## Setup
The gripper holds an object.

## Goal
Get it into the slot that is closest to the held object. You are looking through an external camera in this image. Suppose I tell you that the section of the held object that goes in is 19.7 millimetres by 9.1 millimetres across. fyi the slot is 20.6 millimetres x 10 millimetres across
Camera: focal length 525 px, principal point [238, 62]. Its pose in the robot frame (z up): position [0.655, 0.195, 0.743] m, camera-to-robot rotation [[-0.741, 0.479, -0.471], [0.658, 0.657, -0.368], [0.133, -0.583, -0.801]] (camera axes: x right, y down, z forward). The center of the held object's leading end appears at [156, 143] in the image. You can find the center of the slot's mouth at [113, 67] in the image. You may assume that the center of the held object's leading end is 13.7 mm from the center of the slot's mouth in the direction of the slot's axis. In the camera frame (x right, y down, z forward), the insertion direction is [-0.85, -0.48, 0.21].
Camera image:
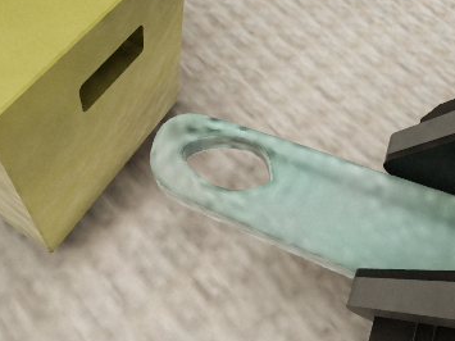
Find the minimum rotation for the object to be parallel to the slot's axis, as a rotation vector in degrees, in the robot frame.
[-5, -2, -9]

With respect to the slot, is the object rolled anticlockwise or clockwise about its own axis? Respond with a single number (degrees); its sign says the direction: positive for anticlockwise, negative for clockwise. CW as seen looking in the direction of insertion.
7.7

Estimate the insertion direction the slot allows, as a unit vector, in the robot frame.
[0.31, -0.95, 0.00]

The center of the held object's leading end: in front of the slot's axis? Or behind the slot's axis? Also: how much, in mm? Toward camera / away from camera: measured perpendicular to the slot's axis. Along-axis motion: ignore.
behind, 11 mm

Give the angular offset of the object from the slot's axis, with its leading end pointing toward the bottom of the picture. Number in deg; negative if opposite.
10.7

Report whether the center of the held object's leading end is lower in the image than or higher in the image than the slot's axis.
lower

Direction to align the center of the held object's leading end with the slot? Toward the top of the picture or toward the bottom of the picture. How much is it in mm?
up, 9 mm

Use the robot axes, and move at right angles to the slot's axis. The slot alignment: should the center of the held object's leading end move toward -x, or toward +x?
-x

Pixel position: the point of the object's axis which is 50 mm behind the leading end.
[377, 226]

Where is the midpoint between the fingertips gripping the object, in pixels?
[429, 236]

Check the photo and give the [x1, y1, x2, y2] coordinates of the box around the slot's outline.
[78, 22, 143, 114]

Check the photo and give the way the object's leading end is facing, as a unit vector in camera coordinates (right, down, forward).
[-0.93, -0.31, 0.18]

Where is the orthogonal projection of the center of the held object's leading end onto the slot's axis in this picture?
[167, 100]

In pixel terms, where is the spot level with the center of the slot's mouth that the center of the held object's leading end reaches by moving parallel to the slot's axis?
[106, 112]

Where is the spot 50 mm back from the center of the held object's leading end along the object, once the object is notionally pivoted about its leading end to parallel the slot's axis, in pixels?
[359, 269]

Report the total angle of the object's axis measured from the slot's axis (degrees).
10.7°
